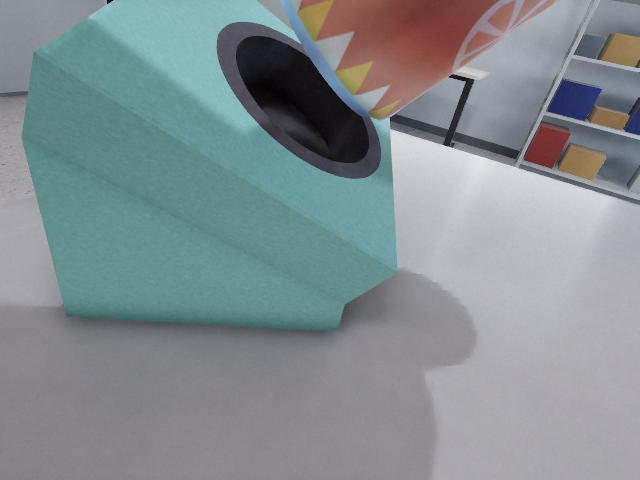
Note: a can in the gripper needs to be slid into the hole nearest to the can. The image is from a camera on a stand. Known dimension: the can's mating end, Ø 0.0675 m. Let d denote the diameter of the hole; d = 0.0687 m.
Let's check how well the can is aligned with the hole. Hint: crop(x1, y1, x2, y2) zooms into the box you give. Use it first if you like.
crop(90, 0, 410, 320)
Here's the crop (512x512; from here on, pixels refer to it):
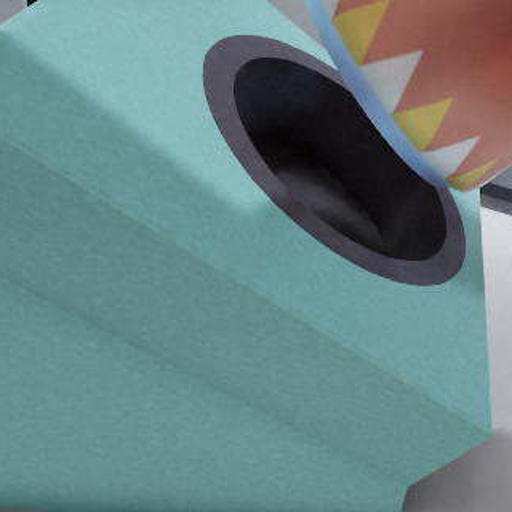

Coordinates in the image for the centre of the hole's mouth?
x=351, y=156

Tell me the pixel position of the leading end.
x=377, y=89

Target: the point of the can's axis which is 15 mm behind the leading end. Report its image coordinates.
x=427, y=47

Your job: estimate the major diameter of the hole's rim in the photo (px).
270

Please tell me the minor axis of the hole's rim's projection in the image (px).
116

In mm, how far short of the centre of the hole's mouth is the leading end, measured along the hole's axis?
18 mm

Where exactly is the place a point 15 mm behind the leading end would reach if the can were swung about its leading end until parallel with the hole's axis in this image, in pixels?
x=417, y=36

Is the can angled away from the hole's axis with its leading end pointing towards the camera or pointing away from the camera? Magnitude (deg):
10° towards

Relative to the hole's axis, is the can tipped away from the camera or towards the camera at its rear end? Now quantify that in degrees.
10° away
